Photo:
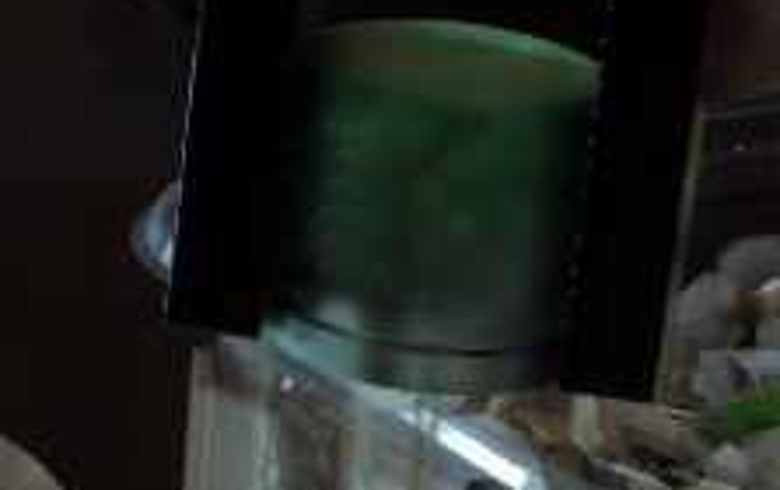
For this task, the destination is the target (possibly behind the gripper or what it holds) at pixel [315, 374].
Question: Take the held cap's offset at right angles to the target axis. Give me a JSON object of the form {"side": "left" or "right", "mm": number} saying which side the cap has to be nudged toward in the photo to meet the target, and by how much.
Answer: {"side": "left", "mm": 8}
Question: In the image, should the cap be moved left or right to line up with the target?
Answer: Left
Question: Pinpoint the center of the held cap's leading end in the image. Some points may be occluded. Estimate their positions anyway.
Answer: (422, 339)
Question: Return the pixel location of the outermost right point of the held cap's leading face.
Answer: (581, 356)
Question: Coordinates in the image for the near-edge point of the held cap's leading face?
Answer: (419, 394)
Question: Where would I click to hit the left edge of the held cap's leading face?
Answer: (263, 321)
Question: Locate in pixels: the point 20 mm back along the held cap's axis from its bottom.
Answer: (450, 94)
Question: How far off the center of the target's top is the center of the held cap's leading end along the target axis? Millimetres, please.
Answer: 3 mm
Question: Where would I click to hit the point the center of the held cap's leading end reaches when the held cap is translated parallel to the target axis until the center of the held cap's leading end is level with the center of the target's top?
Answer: (419, 375)
